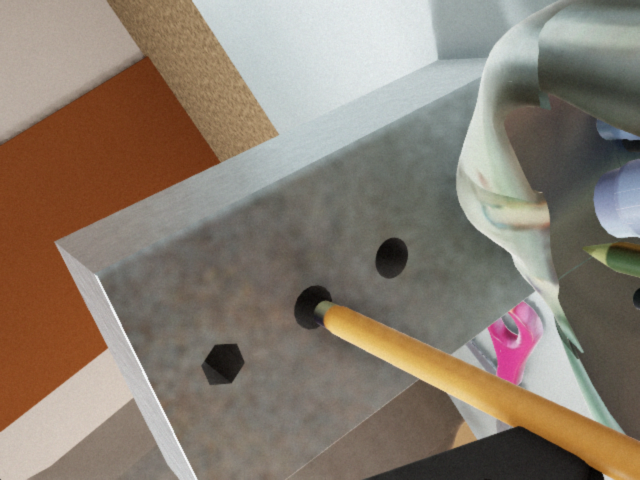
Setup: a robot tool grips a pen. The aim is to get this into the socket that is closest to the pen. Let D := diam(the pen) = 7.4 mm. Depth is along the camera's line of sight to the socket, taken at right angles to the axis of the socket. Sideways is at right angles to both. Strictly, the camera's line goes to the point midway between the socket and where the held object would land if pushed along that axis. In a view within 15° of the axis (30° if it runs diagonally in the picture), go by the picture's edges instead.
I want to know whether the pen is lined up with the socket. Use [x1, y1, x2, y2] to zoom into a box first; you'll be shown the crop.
[270, 250, 420, 400]
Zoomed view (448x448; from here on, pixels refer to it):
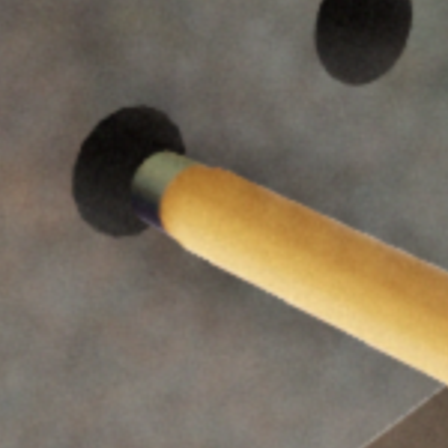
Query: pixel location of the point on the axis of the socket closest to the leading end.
(134,173)
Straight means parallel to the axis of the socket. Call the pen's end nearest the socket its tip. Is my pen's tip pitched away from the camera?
No.
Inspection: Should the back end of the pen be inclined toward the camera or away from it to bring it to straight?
The back end should be inclined 3° toward the camera.
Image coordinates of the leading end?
(152,183)
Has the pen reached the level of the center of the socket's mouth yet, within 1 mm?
yes
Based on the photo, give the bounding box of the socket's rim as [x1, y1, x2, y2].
[72, 105, 185, 238]
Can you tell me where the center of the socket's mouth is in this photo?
(130,171)
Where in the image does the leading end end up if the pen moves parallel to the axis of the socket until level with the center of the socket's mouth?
(148,181)
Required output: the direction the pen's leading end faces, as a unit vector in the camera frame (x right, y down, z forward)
[-0.59, -0.21, 0.78]
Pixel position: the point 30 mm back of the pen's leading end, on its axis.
(384,296)
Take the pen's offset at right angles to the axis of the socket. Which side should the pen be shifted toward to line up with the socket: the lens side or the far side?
the lens side
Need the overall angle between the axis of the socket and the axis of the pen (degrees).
3°
